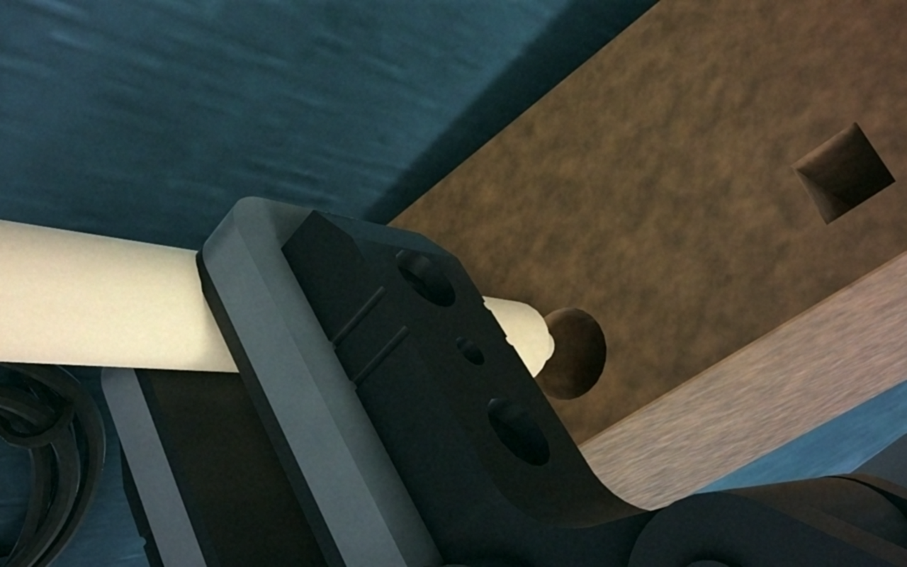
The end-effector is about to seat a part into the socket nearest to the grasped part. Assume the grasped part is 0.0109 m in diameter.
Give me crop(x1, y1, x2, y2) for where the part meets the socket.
crop(480, 260, 650, 430)
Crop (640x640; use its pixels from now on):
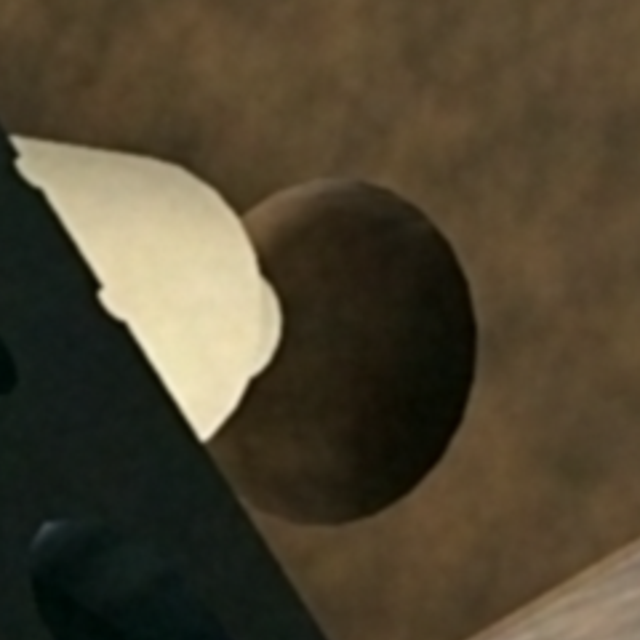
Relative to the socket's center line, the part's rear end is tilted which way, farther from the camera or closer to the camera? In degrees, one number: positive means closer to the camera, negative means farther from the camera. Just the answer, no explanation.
+0.4
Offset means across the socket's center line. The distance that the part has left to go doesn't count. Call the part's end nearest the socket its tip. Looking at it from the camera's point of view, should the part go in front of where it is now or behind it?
front
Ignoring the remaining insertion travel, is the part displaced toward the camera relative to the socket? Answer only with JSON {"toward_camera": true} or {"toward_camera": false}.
{"toward_camera": false}
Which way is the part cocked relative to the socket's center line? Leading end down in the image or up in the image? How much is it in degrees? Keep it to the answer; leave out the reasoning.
up, 2.9°
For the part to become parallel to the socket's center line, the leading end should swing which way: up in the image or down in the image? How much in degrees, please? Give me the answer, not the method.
down, 2.9°
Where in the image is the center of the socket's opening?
[324, 351]
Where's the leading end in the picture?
[238, 324]
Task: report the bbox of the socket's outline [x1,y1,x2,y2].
[180, 178, 477, 526]
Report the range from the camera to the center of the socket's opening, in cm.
13.9 cm
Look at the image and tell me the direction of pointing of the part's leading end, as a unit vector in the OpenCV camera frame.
[0.62, 0.11, 0.78]
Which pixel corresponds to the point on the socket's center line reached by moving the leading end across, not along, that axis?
[304, 347]
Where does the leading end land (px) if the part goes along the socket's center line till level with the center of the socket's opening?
[259, 328]
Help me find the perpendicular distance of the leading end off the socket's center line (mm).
3.0 mm
